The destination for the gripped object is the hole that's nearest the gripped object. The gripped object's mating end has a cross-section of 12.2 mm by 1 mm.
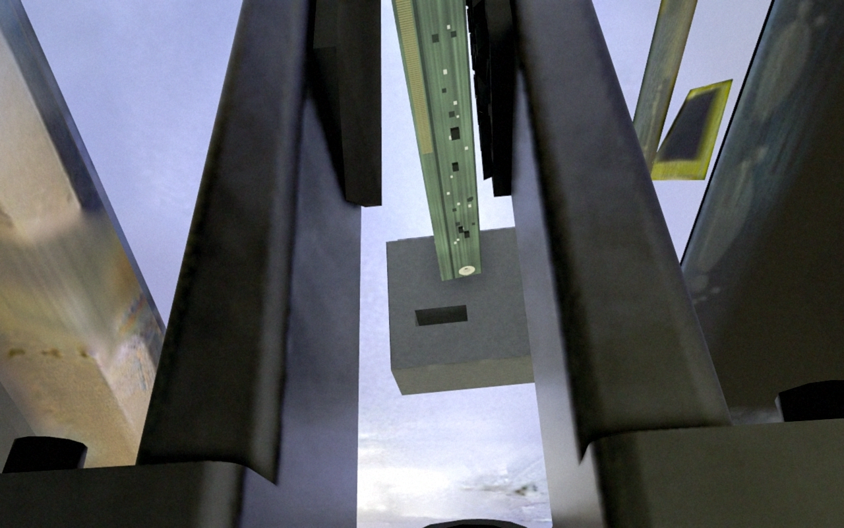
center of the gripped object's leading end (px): (461, 275)
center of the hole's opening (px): (440, 315)
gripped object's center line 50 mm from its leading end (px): (449, 170)
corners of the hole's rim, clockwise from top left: (414, 310), (466, 304), (467, 321), (415, 326)
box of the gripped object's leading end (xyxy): [441, 269, 482, 281]
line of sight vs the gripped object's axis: 29°
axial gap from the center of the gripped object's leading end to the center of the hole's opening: 23.6 mm
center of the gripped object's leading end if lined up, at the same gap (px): (433, 281)
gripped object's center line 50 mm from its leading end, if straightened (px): (448, 169)
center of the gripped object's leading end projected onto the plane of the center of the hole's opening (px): (466, 310)

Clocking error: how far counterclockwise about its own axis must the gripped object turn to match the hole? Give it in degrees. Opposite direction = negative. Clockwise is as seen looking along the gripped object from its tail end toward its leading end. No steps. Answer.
-6

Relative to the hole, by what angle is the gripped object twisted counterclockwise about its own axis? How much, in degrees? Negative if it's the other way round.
6

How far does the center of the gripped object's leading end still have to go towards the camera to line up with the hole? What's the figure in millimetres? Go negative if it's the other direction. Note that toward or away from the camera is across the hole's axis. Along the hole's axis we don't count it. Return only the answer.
0.3

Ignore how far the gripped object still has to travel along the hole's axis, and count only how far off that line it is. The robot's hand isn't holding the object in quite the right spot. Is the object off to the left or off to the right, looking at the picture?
It's off to the right.

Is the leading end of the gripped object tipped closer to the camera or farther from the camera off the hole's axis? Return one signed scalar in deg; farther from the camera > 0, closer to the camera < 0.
0
